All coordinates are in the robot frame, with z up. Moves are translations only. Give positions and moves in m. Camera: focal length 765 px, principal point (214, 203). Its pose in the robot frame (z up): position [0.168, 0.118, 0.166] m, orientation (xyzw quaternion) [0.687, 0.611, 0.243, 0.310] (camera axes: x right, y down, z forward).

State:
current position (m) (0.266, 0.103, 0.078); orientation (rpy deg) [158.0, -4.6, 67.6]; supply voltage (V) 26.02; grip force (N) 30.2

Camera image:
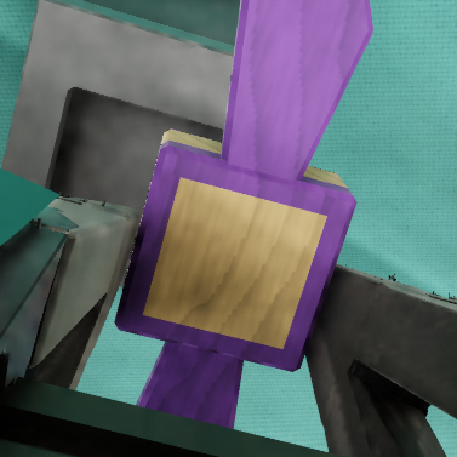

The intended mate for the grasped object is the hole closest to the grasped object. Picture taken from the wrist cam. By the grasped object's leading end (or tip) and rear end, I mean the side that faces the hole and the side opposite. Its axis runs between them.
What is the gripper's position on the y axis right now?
0.103
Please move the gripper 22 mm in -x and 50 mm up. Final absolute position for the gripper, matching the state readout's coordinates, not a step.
(0.244, 0.103, 0.128)
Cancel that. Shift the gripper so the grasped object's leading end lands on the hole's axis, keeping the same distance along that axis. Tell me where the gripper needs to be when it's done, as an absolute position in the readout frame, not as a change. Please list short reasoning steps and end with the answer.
Now at (0.266, 0.103, 0.078)
Move by (-0.002, -0.021, 0.002)
x: 0.266 - 0.002 = 0.264
y: 0.103 - 0.021 = 0.082
z: 0.078 + 0.002 = 0.080
=> (0.264, 0.082, 0.080)
